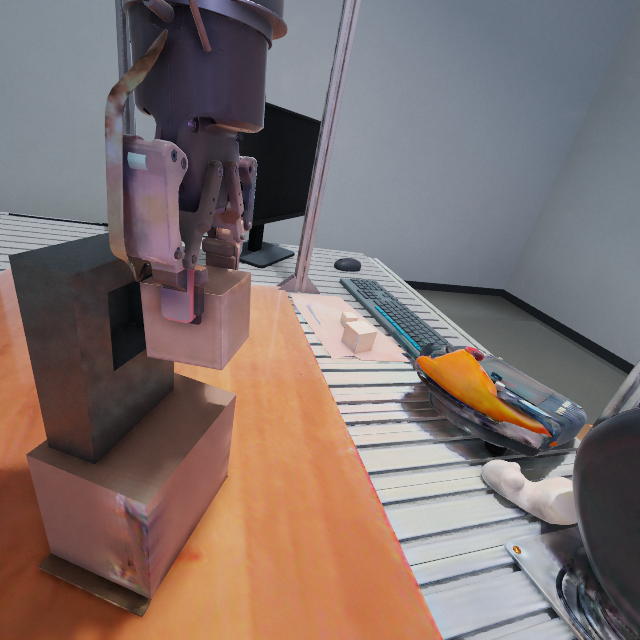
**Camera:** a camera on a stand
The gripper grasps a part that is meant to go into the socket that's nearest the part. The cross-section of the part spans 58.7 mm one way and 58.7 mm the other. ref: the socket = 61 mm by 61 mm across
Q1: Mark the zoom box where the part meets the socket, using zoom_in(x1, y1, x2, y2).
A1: zoom_in(60, 220, 300, 460)
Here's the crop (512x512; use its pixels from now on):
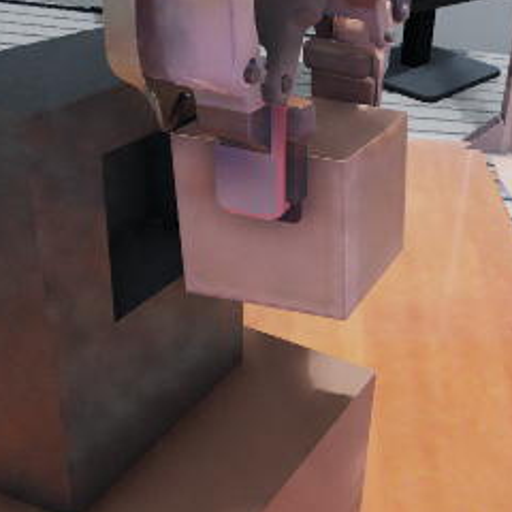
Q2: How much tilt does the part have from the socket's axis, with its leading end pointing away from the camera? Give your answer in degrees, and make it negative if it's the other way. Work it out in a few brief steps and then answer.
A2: If it were straight, the part would be seen about 60° from end-on
It's seen about 61° from end-on
Its back end leans 61 - 60 = 1° away from the camera, so its leading end points towards the camera
Answer: -1
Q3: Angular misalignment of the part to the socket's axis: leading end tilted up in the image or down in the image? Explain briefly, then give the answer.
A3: Leading end at (226, 185)
50 mm back along its center line: (355, 207)
If it were straight, that would be at (351, 222)
The difference has a component of 16.3 px up in the image
At about 2.77 px/mm, that's 16.3 / 2.77 = 5.9 mm
Its back end leans asin(5.9 / 50) = 7° that way, so its leading end points down in the image
Answer: Down
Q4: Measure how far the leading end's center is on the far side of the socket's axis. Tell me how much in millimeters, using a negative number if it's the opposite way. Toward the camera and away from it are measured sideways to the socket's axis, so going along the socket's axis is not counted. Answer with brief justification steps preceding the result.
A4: Leading end at (226, 185), socket at (174, 205)
Gap along the axis ≈ 6.6 mm
Pushed straight in, it lands at (210, 180)
Its miss has a component of 24.8 px away from the camera
Scale that way ≈ 1.64 px/mm
Offset = 24.8 / 1.64 = 15.1 mm
Answer: 15.1
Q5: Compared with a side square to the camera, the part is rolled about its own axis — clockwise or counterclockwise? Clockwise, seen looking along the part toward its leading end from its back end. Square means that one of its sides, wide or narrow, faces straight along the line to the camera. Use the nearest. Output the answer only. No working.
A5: Counterclockwise
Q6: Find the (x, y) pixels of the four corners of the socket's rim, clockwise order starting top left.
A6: (100, 154), (229, 100), (228, 242), (114, 323)
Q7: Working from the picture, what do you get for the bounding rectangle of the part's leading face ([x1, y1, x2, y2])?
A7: [168, 89, 269, 292]
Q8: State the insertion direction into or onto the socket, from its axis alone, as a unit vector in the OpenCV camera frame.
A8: [-0.95, -0.27, 0.12]
